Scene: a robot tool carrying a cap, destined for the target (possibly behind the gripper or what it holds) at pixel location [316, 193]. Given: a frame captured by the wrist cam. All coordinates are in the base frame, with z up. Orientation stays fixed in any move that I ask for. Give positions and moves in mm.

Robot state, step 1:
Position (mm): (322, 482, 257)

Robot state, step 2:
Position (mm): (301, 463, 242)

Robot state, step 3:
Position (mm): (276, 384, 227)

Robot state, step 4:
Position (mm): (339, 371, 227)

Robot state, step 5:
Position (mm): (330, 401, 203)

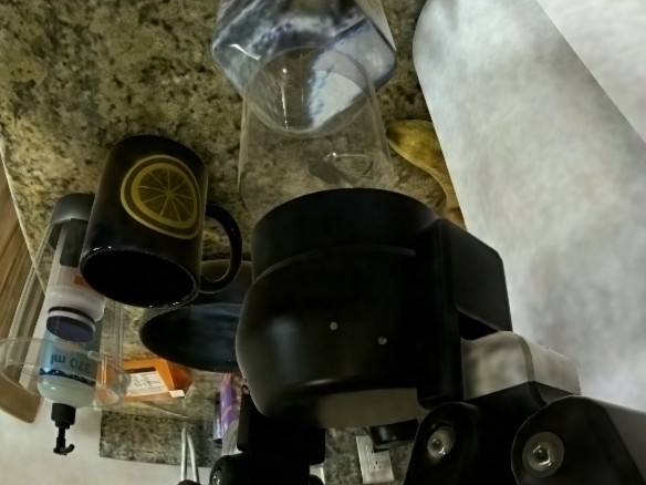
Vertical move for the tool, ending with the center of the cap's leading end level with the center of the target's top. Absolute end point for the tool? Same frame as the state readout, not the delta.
(330, 401, 183)

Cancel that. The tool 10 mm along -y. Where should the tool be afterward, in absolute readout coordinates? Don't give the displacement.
(330, 391, 203)

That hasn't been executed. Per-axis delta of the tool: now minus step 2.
(29, -62, -39)
